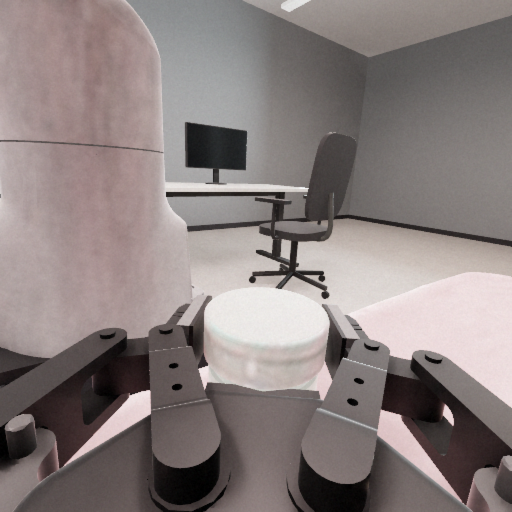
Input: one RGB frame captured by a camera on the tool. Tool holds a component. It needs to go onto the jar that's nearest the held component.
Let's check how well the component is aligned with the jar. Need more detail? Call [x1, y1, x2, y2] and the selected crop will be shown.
[150, 240, 350, 440]
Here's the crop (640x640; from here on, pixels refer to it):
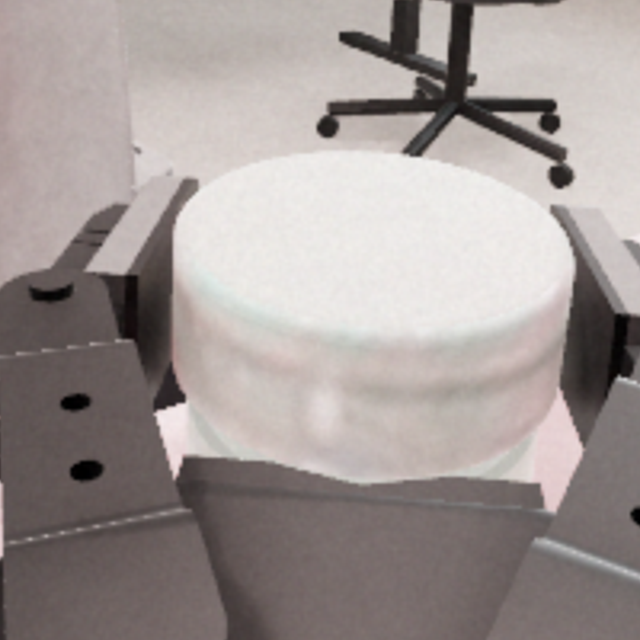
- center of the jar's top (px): (363, 383)
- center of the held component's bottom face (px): (364, 347)
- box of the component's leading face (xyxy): [172, 257, 558, 480]
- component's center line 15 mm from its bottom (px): (371, 254)
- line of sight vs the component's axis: 57°
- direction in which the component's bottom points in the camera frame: [-0.06, 0.96, 0.28]
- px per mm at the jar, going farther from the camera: 4.0
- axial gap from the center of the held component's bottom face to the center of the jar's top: 5 mm
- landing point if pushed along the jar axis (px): (362, 380)
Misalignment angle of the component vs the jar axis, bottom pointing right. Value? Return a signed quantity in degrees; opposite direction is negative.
-1
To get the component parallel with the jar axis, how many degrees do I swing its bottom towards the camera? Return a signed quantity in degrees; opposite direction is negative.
1
